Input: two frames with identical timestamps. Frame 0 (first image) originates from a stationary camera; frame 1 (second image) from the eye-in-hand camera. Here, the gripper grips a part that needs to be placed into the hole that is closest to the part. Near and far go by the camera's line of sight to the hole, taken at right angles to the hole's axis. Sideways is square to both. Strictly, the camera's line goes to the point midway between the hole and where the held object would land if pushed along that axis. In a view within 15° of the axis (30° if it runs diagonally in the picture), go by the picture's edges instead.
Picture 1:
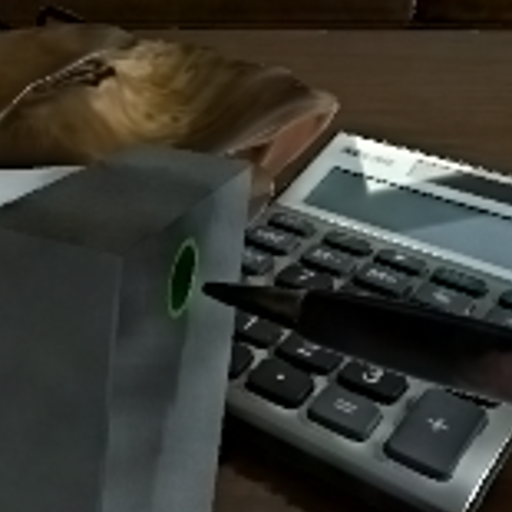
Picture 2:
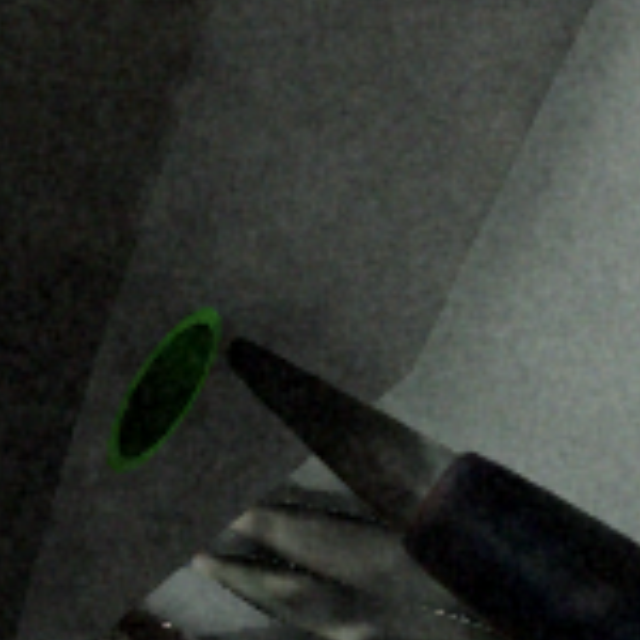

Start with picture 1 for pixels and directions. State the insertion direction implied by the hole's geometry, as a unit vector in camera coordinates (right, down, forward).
[-0.90, -0.18, 0.40]

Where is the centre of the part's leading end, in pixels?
(202, 287)

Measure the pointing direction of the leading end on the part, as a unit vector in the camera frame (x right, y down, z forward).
[-0.86, -0.18, 0.48]

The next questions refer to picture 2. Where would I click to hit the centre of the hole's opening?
(165, 391)

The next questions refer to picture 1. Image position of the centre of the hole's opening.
(182, 277)

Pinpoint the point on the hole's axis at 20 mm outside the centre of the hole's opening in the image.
(310, 307)

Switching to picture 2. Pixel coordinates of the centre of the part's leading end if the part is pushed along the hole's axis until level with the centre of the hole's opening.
(204, 329)

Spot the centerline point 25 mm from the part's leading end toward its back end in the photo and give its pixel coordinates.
(541, 574)

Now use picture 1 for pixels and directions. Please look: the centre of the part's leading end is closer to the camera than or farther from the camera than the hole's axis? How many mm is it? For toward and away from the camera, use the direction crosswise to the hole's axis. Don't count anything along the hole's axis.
Farther, 5 mm

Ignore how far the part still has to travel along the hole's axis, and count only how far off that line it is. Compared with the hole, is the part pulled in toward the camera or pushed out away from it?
Pushed out

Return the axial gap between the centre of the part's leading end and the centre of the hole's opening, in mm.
2 mm

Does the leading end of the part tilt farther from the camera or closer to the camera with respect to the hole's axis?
Farther

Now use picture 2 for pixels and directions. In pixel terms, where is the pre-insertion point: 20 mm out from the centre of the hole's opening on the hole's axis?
(423, 555)

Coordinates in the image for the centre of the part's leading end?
(229, 345)

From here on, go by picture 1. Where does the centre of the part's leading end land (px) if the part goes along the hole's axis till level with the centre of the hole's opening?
(190, 284)

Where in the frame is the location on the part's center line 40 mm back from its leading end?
(467, 355)
